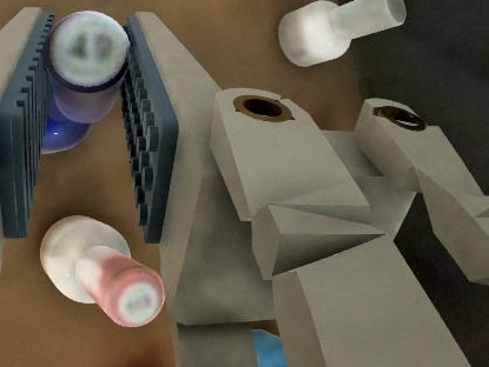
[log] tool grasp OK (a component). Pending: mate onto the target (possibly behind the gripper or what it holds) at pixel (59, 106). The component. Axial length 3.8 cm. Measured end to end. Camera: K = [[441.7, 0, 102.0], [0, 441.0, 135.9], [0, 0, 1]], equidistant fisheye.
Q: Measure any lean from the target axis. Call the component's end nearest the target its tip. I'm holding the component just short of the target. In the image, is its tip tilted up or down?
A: Down

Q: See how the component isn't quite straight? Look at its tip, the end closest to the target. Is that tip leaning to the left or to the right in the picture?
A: Right

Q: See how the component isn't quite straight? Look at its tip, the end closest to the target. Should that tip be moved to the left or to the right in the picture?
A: Left

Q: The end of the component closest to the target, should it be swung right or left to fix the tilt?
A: It should be swung left.

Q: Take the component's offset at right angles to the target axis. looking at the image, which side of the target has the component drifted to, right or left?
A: right
